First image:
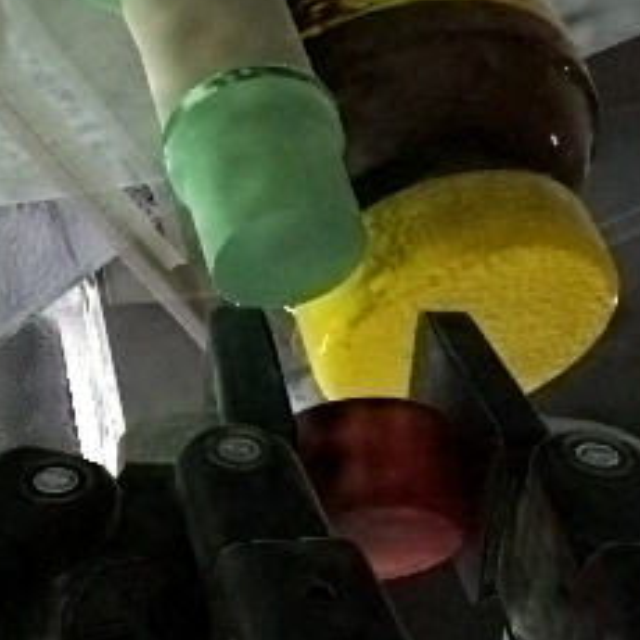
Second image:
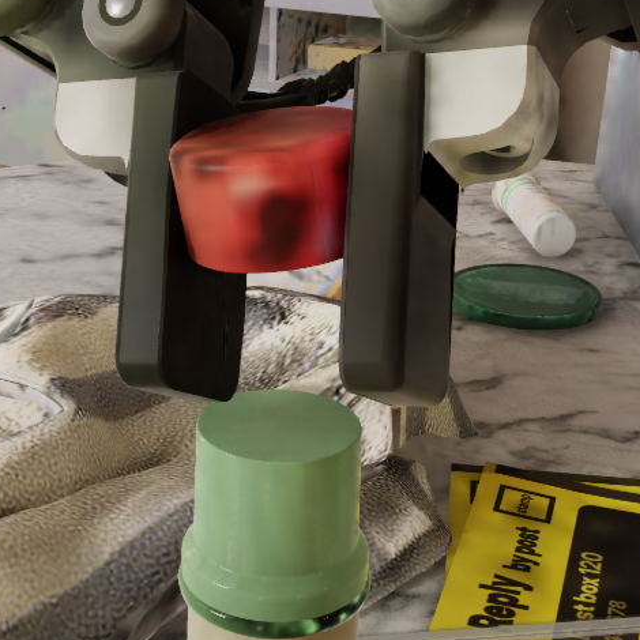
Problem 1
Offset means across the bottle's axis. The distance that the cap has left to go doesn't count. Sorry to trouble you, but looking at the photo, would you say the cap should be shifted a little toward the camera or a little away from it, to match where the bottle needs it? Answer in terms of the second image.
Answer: away
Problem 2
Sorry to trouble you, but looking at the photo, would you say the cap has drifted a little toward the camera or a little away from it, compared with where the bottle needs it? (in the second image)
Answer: toward
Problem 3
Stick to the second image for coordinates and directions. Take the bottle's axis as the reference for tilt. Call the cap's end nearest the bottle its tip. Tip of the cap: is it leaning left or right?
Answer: Right.
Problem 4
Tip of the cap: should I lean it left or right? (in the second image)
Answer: Left.
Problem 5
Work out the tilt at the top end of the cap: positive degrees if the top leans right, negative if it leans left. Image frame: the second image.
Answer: -9.3°
